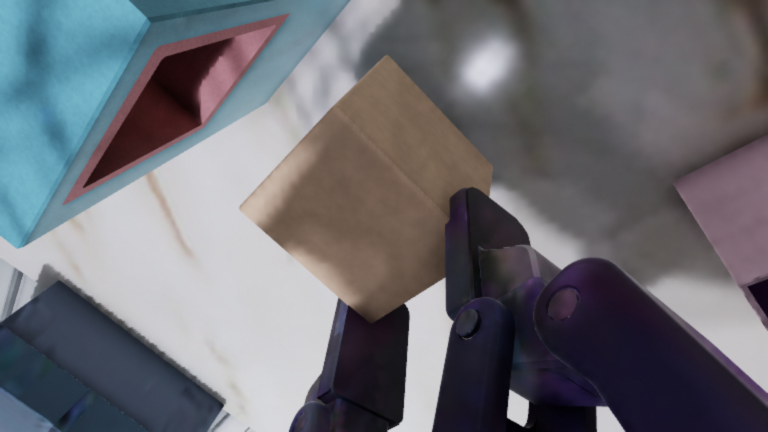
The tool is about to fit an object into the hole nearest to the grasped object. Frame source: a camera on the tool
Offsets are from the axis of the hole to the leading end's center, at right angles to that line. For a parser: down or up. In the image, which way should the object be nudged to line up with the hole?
down
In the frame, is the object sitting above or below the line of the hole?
Above
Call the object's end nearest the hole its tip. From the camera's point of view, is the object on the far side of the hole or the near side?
The far side
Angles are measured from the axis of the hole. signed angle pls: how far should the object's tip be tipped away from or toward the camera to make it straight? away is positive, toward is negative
+1.6°
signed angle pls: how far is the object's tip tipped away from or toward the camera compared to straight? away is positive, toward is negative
-1.6°
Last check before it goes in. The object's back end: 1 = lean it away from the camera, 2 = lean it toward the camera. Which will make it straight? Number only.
2
